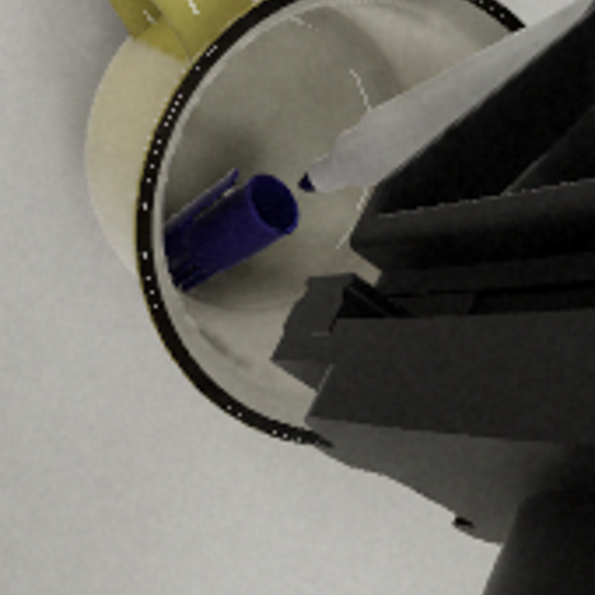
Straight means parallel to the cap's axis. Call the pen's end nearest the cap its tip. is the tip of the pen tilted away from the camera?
yes
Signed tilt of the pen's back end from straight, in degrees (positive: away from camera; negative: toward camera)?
-8.8°
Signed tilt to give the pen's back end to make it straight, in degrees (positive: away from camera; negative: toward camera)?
+8.8°
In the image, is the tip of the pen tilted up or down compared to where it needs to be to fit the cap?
up
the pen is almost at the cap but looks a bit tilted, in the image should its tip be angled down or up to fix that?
its tip should be angled down.
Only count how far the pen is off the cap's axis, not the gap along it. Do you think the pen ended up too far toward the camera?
Yes
